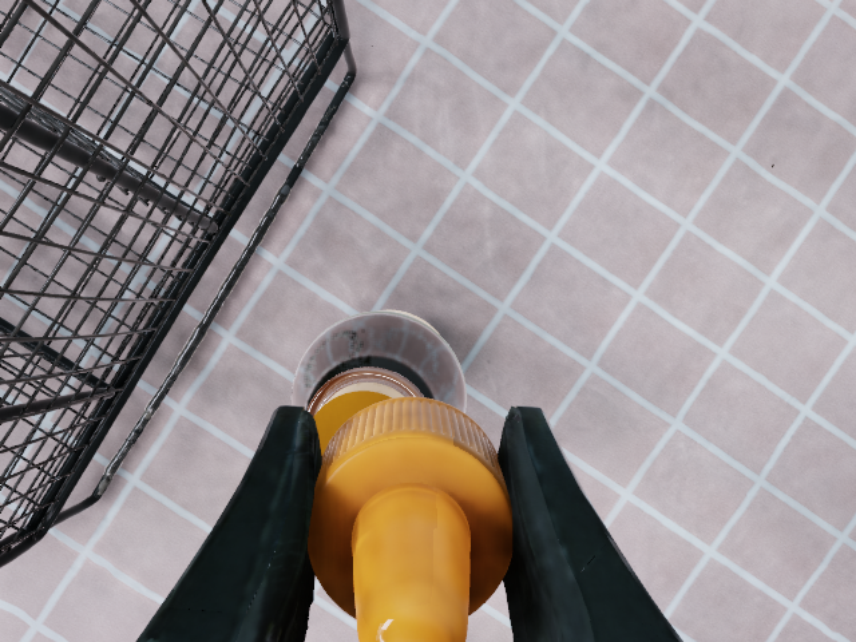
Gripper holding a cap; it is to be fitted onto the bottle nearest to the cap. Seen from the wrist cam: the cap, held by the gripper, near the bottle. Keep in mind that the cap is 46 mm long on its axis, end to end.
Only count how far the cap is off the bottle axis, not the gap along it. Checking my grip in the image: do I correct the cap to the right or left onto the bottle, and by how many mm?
Left, 10 mm

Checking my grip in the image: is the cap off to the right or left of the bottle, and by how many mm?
Right, 10 mm

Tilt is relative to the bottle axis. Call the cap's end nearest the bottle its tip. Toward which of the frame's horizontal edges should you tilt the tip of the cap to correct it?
Toward the bottom edge
